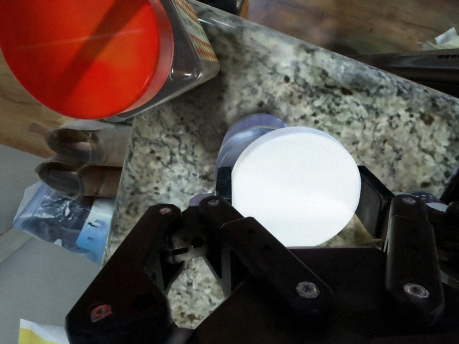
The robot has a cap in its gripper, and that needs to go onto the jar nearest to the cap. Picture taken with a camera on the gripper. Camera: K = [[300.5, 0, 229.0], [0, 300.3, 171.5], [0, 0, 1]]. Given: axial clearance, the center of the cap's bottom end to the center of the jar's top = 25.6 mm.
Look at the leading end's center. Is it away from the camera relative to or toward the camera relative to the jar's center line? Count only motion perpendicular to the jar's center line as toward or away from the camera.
toward
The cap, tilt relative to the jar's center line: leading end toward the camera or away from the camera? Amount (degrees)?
toward, 3°
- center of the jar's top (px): [262, 184]
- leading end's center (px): [291, 187]
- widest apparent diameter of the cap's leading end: 126 px
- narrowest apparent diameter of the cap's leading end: 111 px
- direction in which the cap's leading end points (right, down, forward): [0.02, -0.38, 0.93]
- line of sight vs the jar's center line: 23°
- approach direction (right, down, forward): [0.05, -0.34, 0.94]
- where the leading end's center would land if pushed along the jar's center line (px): [285, 170]
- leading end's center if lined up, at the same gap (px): [265, 202]
